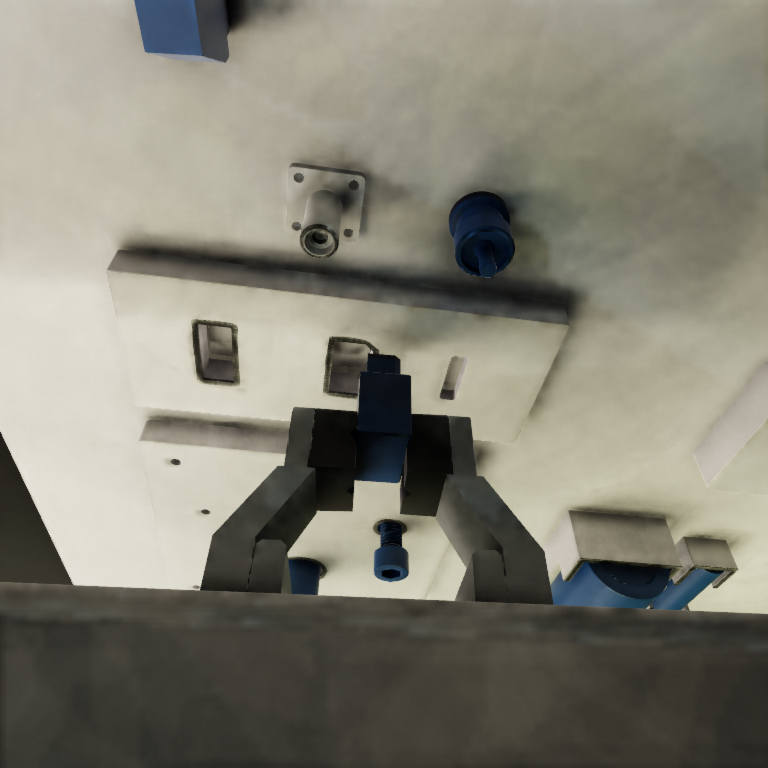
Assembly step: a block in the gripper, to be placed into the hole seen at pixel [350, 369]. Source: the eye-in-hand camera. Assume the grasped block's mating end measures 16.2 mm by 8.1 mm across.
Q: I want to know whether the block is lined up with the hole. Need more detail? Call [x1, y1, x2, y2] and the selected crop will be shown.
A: [260, 280, 530, 550]
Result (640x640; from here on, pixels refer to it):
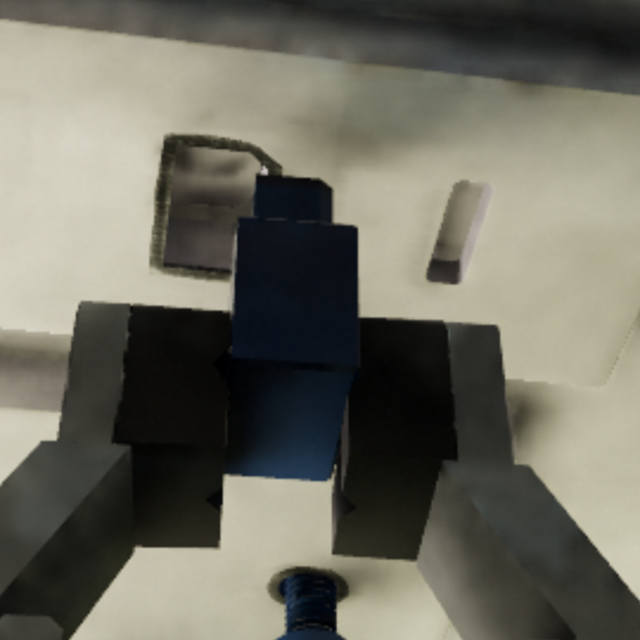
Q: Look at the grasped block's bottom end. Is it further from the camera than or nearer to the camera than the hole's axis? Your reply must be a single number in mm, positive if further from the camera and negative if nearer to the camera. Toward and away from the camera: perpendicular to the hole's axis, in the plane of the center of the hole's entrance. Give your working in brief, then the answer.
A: Leading end at (287, 226), hole at (214, 213)
Gap along the axis ≈ 12.3 mm
Pushed straight in, it lands at (288, 149)
Its miss has a component of 67.4 px nearer to the camera
Scale that way ≈ 6.38 px/mm
Offset = 67.4 / 6.38 = 10.6 mm
Answer: -10.6
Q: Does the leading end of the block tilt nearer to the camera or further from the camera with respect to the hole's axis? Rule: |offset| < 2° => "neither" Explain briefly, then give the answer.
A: If it were straight, the block would be seen about 45° from end-on
It's seen about 51° from end-on
Its back end leans 51 - 45 = 6° further from the camera, so its leading end points nearer to the camera
Answer: Nearer
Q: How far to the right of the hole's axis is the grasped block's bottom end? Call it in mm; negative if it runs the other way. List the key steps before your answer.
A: Leading end at (287, 226), hole at (214, 213)
Gap along the axis ≈ 12.3 mm
Pushed straight in, it lands at (288, 149)
Its miss has a component of 71.1 px to the right
Scale that way ≈ 8.73 px/mm
Offset = 71.1 / 8.73 = 8.1 mm
Answer: 8.1
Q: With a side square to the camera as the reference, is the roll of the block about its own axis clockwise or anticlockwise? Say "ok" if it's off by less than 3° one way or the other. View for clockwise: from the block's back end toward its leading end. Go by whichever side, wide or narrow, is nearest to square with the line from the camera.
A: Clockwise
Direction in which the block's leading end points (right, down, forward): [0.02, -0.78, 0.62]
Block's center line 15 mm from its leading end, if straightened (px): (285, 333)
